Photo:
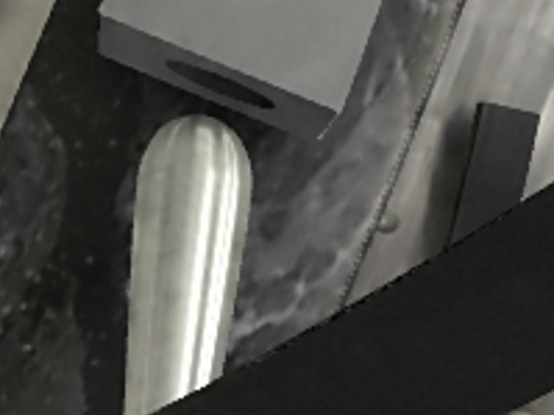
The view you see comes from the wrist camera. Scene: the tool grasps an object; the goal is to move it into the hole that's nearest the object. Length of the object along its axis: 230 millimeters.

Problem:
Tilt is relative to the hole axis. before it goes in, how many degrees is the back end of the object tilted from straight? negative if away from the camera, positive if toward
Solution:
+9.6°
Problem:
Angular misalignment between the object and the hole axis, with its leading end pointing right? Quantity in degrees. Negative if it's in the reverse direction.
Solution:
-15.0
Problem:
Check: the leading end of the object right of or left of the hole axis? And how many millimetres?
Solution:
left, 1 mm
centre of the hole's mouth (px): [219, 84]
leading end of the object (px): [202, 115]
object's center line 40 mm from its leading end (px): [179, 328]
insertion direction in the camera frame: [0.36, -0.85, 0.38]
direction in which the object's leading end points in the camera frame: [0.09, -0.85, 0.52]
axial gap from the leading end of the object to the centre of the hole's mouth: 8 mm
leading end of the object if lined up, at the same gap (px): [204, 120]
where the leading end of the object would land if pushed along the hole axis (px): [217, 79]
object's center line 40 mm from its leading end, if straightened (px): [116, 318]
